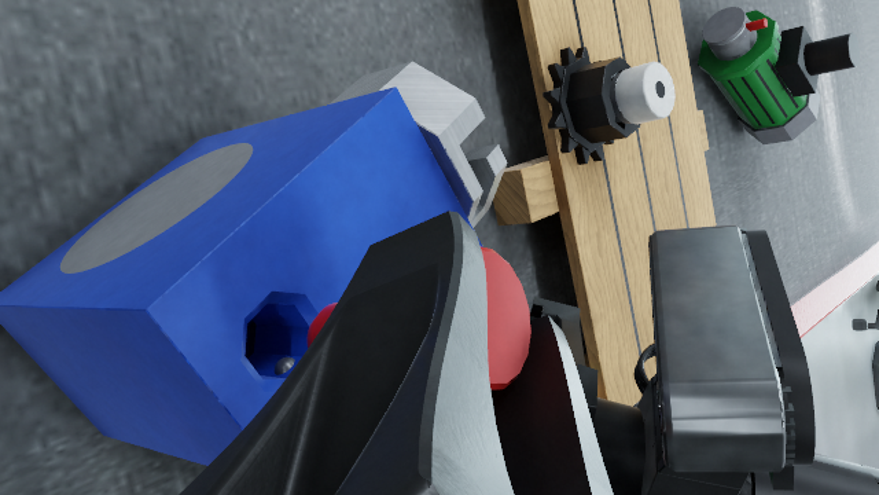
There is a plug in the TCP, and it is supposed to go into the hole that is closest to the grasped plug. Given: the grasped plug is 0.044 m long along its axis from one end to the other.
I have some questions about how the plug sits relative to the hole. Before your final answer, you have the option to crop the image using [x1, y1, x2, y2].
[170, 85, 580, 495]
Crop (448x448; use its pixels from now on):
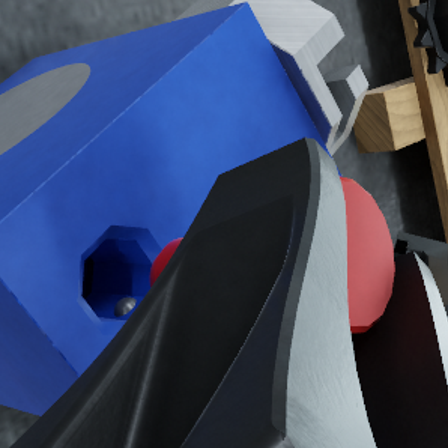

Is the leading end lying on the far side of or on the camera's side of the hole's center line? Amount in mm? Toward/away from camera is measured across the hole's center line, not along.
Far side, 2.2 mm

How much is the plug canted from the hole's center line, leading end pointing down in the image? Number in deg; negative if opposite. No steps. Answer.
+8

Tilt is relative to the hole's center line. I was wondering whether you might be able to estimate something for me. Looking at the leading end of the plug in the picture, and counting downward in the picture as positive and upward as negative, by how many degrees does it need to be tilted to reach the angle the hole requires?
-8°

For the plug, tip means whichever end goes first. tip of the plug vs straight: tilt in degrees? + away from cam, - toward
-5°

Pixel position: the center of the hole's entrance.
(125, 280)

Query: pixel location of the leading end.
(172, 281)

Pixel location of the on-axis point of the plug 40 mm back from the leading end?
(335, 255)

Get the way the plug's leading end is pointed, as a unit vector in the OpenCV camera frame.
[-0.77, 0.18, 0.61]

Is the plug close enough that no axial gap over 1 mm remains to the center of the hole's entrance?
No

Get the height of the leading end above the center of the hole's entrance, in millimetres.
12.6 mm

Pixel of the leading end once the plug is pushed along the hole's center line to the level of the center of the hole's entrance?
(134, 278)

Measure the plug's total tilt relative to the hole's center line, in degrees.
10 degrees
